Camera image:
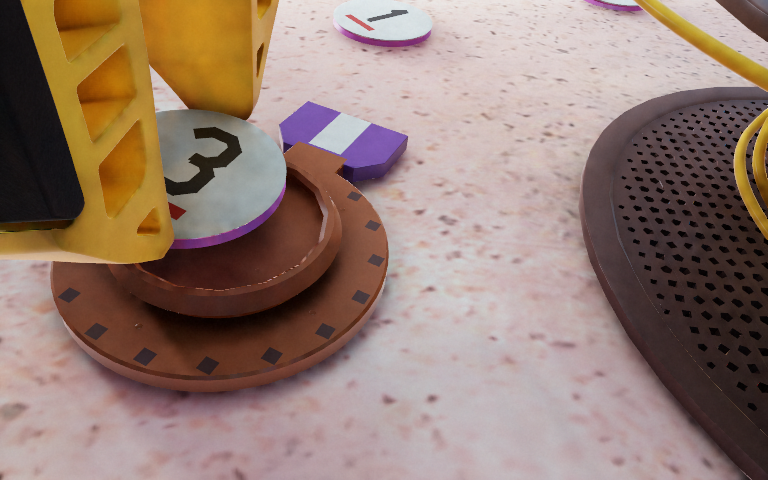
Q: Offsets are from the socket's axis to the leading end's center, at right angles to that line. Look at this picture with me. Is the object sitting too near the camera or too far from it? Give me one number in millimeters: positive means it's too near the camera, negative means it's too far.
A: -5.0 mm
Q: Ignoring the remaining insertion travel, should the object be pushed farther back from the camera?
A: No.
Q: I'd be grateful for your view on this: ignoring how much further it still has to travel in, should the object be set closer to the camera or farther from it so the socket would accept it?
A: closer
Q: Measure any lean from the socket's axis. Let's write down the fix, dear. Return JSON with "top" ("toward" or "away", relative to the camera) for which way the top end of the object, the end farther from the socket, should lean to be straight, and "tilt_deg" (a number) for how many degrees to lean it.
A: {"top": "away", "tilt_deg": 4}
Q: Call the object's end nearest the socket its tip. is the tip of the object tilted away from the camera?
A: yes
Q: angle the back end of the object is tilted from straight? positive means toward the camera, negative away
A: +4°
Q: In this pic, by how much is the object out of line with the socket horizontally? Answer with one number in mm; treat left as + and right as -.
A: +6.5 mm
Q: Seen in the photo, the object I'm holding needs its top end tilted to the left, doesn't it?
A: Yes
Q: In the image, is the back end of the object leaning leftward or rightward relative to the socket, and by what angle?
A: Rightward, 2°
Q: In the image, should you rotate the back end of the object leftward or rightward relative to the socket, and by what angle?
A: Leftward, 2°
